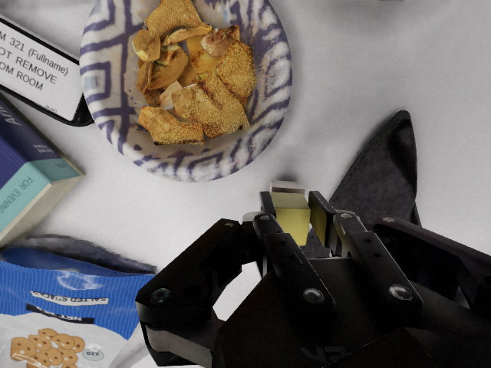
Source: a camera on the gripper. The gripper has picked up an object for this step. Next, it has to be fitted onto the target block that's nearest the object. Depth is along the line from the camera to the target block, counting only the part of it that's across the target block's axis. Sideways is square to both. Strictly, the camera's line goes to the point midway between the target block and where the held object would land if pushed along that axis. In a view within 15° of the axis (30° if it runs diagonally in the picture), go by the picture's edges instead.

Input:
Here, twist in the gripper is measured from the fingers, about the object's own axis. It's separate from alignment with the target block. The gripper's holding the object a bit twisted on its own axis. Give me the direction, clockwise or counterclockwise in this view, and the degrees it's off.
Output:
Clockwise, 6°
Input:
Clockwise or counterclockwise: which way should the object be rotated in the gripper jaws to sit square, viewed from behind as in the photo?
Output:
Counterclockwise
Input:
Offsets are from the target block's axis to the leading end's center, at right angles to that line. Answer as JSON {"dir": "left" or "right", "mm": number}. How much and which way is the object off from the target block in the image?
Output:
{"dir": "left", "mm": 6.1}
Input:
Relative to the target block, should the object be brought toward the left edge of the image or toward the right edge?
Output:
It should be brought toward the right edge.
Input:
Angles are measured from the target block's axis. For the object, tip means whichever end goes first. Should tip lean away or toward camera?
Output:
away
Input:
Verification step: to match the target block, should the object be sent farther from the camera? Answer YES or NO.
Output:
NO
